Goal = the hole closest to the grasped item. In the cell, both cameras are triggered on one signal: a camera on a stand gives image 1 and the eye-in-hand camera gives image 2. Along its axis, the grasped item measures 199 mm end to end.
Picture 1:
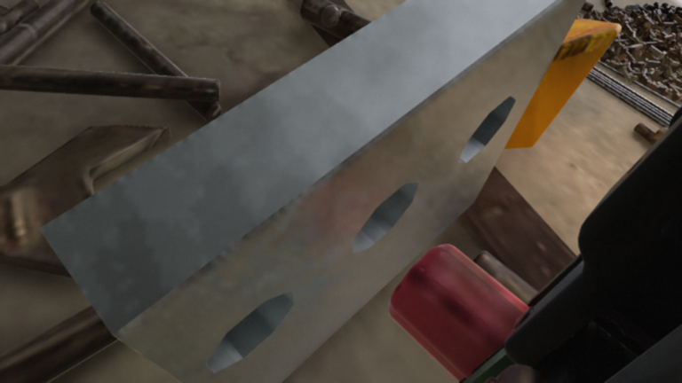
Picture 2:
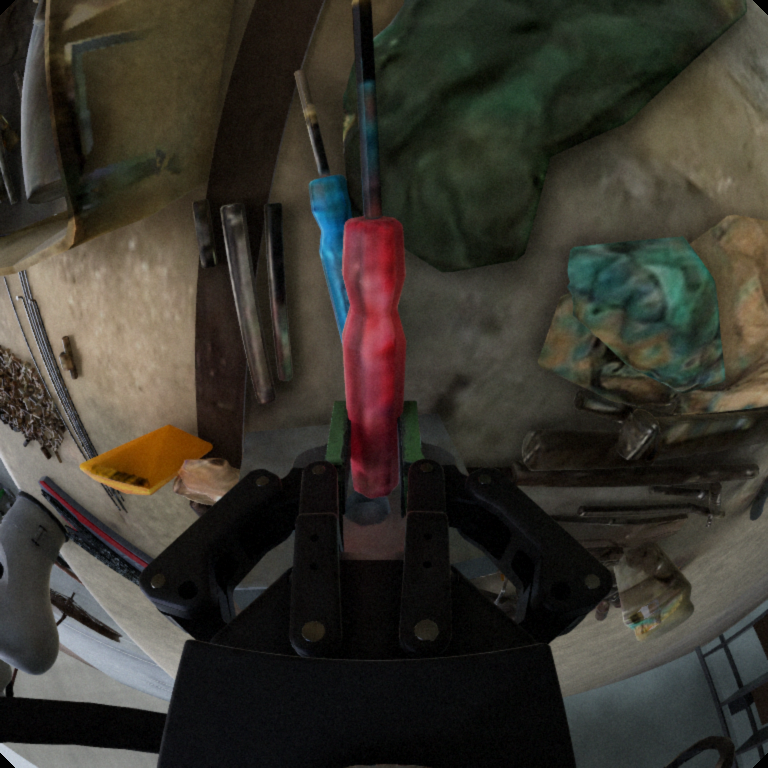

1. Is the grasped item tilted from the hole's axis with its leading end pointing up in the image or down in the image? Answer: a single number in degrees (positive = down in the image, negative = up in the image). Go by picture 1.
2
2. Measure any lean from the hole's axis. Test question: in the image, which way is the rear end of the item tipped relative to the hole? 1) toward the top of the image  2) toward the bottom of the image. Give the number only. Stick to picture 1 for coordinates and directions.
1
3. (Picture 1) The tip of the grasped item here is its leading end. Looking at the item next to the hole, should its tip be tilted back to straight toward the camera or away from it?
Its tip should be tilted back toward the camera.
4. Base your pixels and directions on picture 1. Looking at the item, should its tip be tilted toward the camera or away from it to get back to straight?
toward
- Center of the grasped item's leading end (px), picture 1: [413, 274]
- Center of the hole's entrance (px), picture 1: [385, 218]
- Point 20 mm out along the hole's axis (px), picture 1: [443, 270]
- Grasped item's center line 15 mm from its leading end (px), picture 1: [460, 315]
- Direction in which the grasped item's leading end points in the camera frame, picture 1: [-0.70, -0.59, 0.39]
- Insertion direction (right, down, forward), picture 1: [-0.69, -0.63, 0.36]
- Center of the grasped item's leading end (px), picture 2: [375, 482]
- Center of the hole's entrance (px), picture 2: [366, 507]
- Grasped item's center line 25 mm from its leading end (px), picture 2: [374, 447]
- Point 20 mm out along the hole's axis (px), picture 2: [365, 481]
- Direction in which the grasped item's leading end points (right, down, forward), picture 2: [0.00, 0.82, 0.57]
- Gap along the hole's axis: 15 mm
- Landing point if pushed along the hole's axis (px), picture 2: [375, 501]
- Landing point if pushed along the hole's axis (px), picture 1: [371, 234]
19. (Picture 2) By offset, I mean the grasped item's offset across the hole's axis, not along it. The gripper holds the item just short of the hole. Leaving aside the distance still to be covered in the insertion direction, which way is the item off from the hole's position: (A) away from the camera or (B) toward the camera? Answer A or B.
A
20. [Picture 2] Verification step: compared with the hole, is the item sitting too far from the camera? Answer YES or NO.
YES
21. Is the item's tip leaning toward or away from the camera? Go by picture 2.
It's leaning away from the camera.
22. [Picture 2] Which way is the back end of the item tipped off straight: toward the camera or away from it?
The back end is tipped toward the camera.
